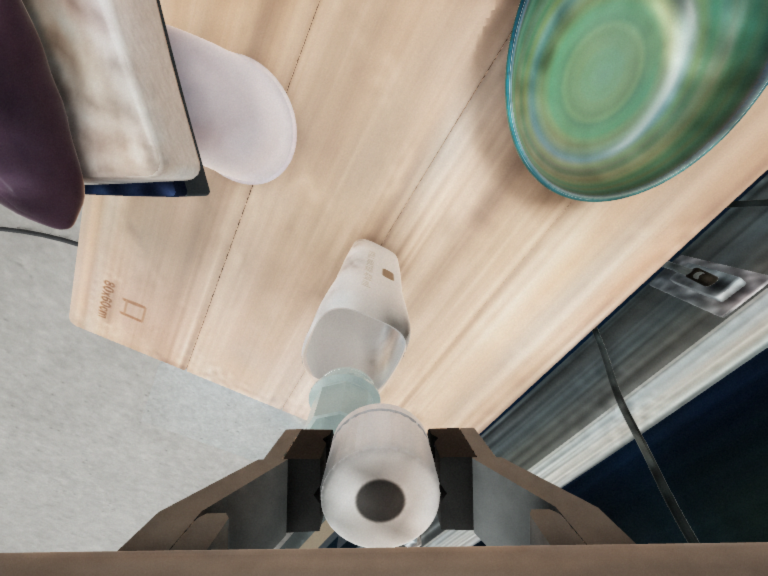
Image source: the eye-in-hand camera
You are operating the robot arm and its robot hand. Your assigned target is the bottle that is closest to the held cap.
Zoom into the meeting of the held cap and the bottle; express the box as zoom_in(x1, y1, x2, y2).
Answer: zoom_in(210, 276, 510, 576)
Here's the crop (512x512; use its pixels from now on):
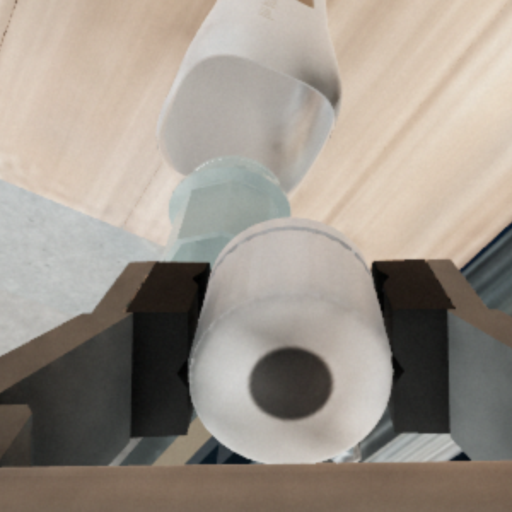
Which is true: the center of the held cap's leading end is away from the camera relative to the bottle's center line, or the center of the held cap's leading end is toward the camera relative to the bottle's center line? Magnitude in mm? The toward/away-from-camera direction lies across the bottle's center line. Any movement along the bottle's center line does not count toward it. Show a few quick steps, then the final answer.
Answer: Leading end at (291, 291), bottle at (219, 274)
Gap along the axis ≈ 8.6 mm
Pushed straight on, it lands at (291, 251)
Its miss has a component of 29.1 px toward the camera
Scale that way ≈ 3.26 px/mm
Offset = 29.1 / 3.26 = 8.9 mm
=> Toward, 8.9 mm
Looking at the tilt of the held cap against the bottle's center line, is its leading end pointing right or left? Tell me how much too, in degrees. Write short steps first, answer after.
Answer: Leading end at (291, 291)
10 mm back along its center line: (290, 339)
If it were straight, that would be at (290, 349)
The difference has a component of 1.0 px left
At about 5.91 px/mm, that's 1.0 / 5.91 = 0.2 mm
Its back end leans asin(0.2 / 10) = 1° that way, so its leading end points right
=> Right, 1°
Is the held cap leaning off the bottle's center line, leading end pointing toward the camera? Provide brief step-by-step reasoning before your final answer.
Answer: If it were straight, the held cap would be seen about 56° from end-on
It's seen about 42° from end-on
Its back end leans 56 - 42 = 14° toward the camera, so its leading end points away from the camera
=> No
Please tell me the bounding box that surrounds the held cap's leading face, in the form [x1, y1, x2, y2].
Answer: [209, 216, 373, 362]
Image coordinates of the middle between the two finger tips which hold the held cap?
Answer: (291, 294)
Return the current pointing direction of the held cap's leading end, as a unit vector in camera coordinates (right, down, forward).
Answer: [-0.01, -0.15, 0.99]
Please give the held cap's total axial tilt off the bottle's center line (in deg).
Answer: 14°
